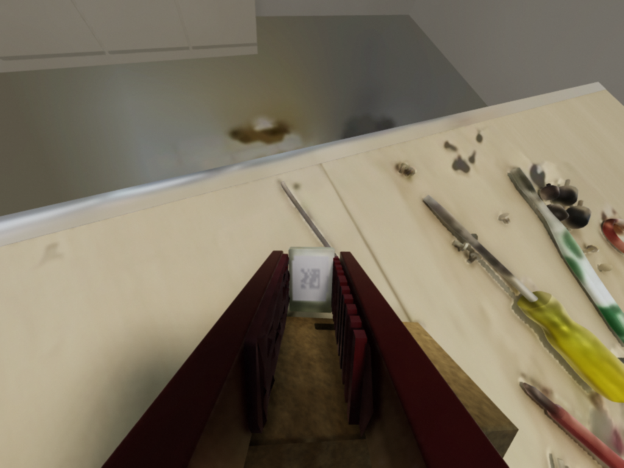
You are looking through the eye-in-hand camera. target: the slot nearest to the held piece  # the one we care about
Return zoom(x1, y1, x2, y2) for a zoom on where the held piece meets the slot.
zoom(210, 230, 360, 380)
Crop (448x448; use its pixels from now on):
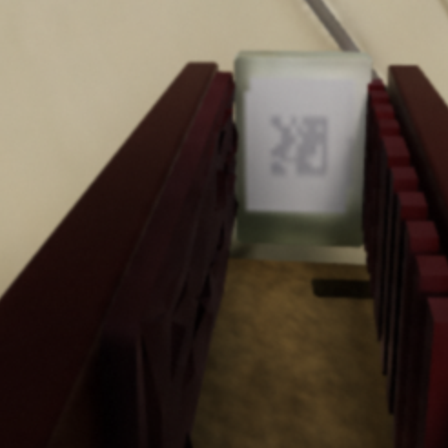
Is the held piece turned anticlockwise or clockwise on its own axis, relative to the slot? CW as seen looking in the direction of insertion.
Clockwise
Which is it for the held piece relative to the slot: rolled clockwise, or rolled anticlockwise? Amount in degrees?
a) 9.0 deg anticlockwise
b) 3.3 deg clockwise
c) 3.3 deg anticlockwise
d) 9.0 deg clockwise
d
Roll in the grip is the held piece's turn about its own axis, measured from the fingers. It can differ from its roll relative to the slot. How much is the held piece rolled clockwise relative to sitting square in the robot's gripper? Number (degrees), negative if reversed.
1.0
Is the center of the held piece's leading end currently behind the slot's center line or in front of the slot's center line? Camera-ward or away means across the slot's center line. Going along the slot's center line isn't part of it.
In front
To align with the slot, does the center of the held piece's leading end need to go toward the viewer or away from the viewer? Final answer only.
Away
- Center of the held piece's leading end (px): (300, 240)
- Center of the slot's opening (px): (373, 289)
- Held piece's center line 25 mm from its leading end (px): (303, 59)
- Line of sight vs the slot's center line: 52.9 deg
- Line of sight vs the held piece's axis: 55.8 deg
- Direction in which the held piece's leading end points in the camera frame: [-0.02, 0.97, 0.22]
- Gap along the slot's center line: 7.7 mm
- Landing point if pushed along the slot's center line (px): (291, 290)
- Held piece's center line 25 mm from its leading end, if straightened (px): (331, 63)
